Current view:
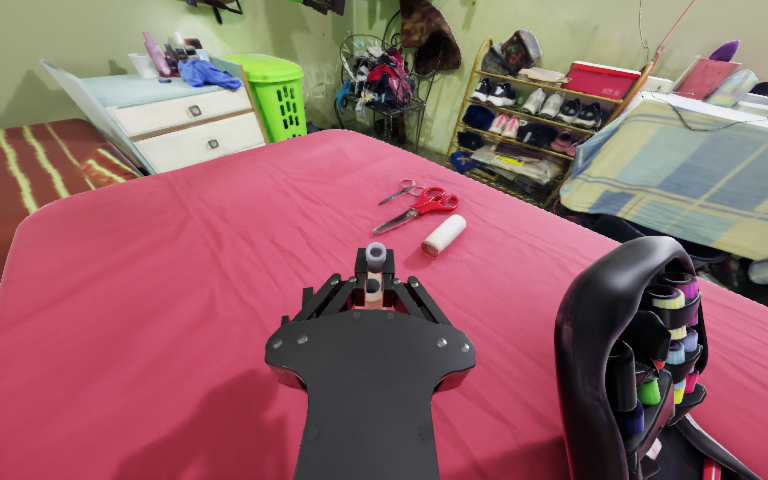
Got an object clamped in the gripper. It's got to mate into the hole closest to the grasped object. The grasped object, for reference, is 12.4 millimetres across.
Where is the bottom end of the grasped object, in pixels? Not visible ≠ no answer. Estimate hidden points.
(375, 265)
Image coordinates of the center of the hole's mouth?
(371, 285)
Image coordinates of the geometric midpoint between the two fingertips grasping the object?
(375, 257)
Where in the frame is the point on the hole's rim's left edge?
(362, 285)
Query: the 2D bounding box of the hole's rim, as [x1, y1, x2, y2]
[362, 278, 379, 293]
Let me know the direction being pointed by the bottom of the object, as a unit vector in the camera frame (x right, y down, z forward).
[-0.05, 0.44, 0.90]
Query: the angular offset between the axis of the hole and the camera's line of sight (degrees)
34°
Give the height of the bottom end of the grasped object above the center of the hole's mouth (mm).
24.4 mm
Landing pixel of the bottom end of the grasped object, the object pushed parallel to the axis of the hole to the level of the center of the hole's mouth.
(374, 285)
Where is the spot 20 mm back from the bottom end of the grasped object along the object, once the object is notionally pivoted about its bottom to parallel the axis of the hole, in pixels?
(376, 245)
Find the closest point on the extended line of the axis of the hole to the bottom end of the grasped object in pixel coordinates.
(371, 265)
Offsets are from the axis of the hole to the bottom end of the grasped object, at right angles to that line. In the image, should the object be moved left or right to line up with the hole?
Left
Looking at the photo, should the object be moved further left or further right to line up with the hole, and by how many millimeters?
Further left, 2.5 mm
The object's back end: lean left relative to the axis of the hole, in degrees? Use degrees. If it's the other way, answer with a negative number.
0
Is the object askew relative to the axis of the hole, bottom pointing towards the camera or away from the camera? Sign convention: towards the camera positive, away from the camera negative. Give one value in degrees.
-19
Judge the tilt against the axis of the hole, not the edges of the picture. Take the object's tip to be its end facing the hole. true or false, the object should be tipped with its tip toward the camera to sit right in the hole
true
